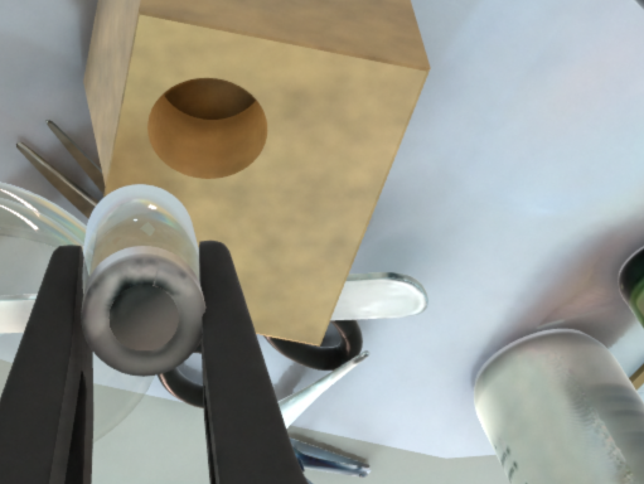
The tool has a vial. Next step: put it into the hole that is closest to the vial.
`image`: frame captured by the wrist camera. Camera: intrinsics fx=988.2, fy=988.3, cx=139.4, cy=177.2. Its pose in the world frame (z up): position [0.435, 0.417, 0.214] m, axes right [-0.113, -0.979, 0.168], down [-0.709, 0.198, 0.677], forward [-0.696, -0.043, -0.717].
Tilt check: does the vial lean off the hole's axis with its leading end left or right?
left

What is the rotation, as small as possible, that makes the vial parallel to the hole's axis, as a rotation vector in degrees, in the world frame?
[-8, -22, 7]

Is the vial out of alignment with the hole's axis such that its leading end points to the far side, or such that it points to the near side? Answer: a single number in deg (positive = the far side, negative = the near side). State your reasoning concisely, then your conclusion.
If it were straight, the vial would be seen about 39° from end-on
It's seen about 16° from end-on
Its tail end leans 39 - 16 = 23° to the near side, so its leading end points to the far side
=> 23

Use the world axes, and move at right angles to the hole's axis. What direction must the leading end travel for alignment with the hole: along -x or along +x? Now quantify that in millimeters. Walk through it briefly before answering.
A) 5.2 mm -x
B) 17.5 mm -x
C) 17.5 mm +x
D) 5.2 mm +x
Move right ≈ 9.0 mm, along [-0.16, -0.95, 0.27]
Move to the far side ≈ 3.9 mm, along [-0.97, 0.20, 0.11]
x: 9.0 × -0.16 + 3.9 × -0.97 = -5.2 mm
=> A

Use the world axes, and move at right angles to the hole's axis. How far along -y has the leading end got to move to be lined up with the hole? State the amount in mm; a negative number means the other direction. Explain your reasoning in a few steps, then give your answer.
Move right ≈ 9.0 mm, along [-0.16, -0.95, 0.27]
Move to the far side ≈ 3.9 mm, along [-0.97, 0.20, 0.11]
y: 9.0 × -0.95 + 3.9 × 0.2 = -7.8 mm
=> 7.8

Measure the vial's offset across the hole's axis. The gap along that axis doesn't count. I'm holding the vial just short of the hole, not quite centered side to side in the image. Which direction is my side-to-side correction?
Rightward.

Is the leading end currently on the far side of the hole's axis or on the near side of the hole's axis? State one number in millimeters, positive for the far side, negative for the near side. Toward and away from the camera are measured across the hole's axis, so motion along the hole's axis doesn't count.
-3.9

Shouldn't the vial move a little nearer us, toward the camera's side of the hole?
No

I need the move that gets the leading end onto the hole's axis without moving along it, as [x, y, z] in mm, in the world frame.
[-5.2, -7.8, 2.8]

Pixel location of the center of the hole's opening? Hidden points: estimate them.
(207,130)

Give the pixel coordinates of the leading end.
(139,237)

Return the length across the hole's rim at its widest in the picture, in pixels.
120 px

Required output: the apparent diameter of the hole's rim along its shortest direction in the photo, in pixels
100 px

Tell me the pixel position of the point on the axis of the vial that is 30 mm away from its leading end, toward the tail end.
(143,306)

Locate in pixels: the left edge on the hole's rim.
(147,123)

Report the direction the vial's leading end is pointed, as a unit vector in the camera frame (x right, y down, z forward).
[-0.01, -0.22, 0.98]

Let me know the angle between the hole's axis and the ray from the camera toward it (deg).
33°

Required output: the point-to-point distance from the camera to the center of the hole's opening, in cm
17.9 cm

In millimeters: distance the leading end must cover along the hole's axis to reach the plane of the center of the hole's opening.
36.8 mm

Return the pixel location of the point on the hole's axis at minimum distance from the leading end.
(198,263)

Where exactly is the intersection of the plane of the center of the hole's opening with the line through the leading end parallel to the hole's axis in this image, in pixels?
(159,106)

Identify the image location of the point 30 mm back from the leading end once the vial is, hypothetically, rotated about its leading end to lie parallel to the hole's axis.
(117,390)

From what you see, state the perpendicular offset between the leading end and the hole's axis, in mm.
9.8 mm
